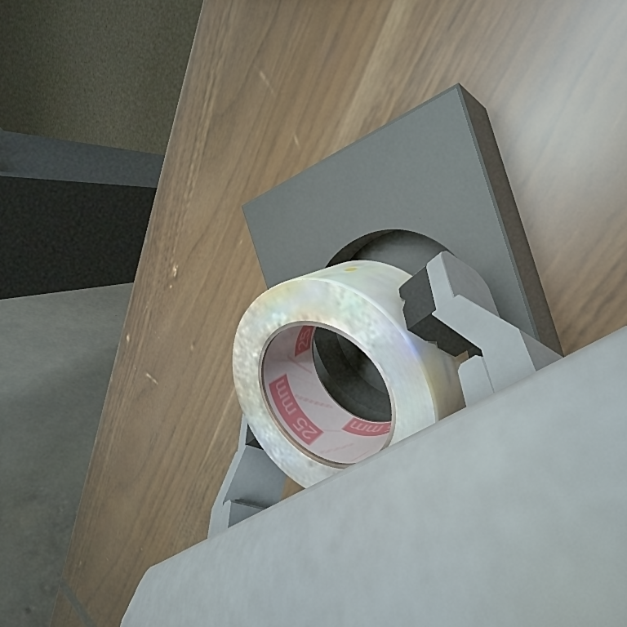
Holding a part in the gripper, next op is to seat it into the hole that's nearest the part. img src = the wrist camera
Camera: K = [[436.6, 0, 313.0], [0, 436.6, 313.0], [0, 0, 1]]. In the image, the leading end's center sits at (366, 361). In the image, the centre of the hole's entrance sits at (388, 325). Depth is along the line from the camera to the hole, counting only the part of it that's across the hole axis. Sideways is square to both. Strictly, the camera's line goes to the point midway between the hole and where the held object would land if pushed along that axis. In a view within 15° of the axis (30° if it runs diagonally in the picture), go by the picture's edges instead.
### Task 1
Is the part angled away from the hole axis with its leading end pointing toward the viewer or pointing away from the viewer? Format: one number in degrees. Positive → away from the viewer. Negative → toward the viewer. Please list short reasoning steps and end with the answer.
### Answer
Leading end at (366, 361)
20 mm back along its center line: (334, 385)
If it were straight, that would be at (335, 379)
The difference has a component of 4.1 px away from the viewer
At about 2.77 px/mm, that's 4.1 / 2.77 = 1.5 mm
Its back end leans asin(1.5 / 20) = 4° that way, so its leading end points toward the viewer
=> -4
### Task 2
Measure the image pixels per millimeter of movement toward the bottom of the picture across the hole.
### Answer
2.7
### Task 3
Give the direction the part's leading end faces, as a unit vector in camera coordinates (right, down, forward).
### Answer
[0.57, -0.26, 0.78]
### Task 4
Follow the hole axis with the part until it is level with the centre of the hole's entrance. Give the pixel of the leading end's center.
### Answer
(393, 346)
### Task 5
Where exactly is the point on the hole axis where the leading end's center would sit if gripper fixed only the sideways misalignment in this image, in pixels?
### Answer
(361, 338)
